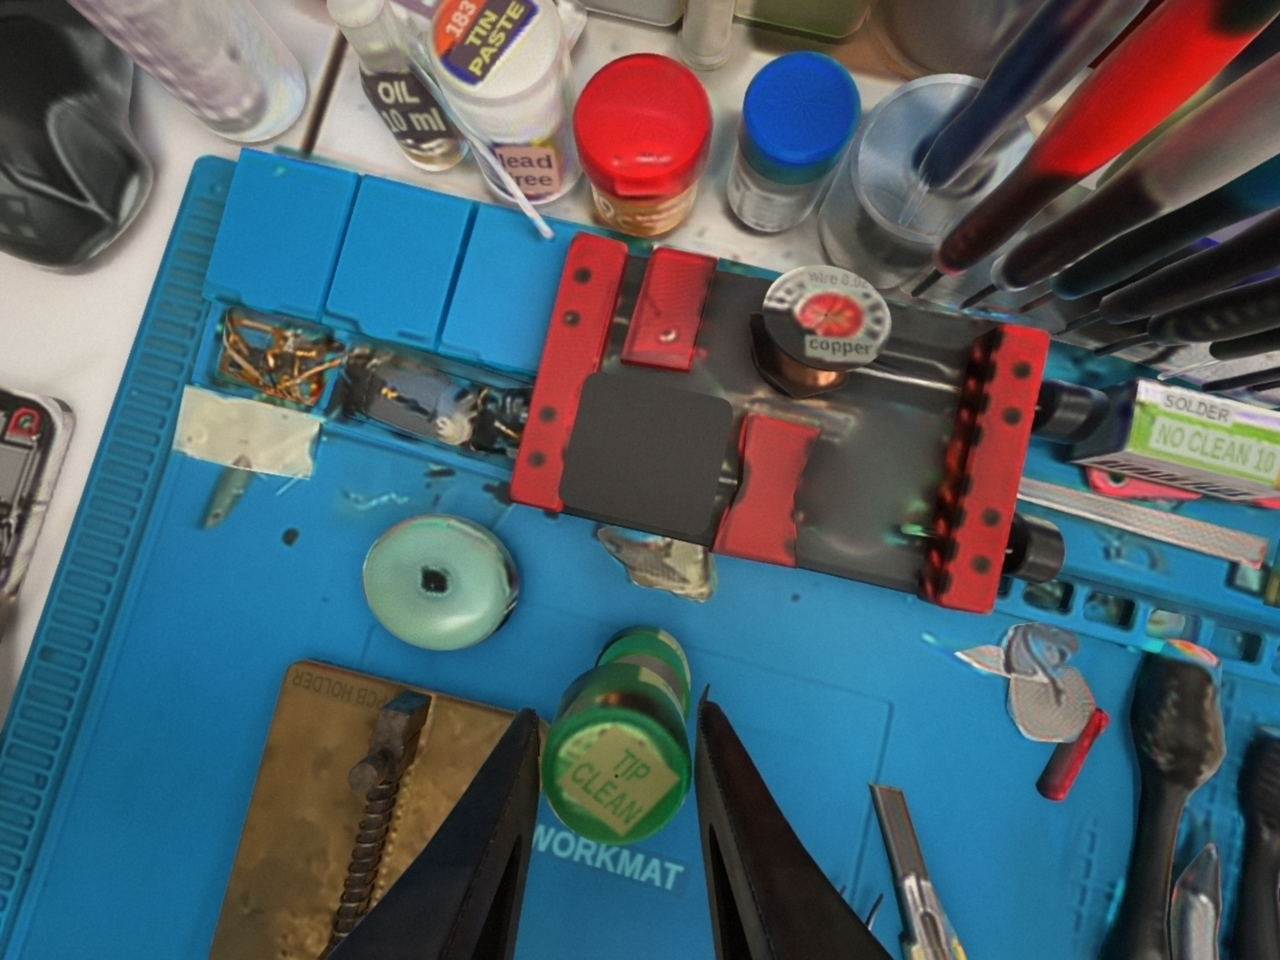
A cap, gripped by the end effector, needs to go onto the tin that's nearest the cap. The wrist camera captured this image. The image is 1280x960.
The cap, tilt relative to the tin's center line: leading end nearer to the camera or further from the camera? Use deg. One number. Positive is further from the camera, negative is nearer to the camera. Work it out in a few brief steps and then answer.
Leading end at [618, 727]
10 mm back along its center line: [617, 754]
If it were straight, that would be at [615, 750]
The difference has a component of 3.5 px further from the camera
At about 5.01 px/mm, that's 3.5 / 5.01 = 0.7 mm
Its rear end leans asin(0.7 / 10) = 4° that way, so its leading end points nearer to the camera
Answer: -4

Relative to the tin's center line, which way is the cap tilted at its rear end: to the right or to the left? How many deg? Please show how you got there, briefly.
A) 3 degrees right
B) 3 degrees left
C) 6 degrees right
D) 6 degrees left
Leading end at [618, 727]
10 mm back along its center line: [617, 754]
If it were straight, that would be at [615, 750]
The difference has a component of 2.8 px to the right
At about 4.84 px/mm, that's 2.8 / 4.84 = 0.6 mm
Its rear end leans asin(0.6 / 10) = 3° that way, so its leading end points to the left
Answer: A

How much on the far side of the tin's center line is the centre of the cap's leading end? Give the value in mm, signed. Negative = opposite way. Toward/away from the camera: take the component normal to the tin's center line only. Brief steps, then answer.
Leading end at [618, 727], tin at [639, 700]
Gap along the axis ≈ 13.4 mm
Pushed straight on, it lands at [622, 703]
Its miss has a component of 4.4 px further from the camera
Scale that way ≈ 4.0 px/mm
Offset = 4.4 / 4.0 = 1.1 mm
Answer: 1.1
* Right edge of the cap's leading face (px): [683, 734]
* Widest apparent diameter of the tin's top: 106 px
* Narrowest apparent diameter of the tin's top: 101 px
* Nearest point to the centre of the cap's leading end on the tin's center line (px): [637, 725]
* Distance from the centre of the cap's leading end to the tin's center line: 4.3 mm
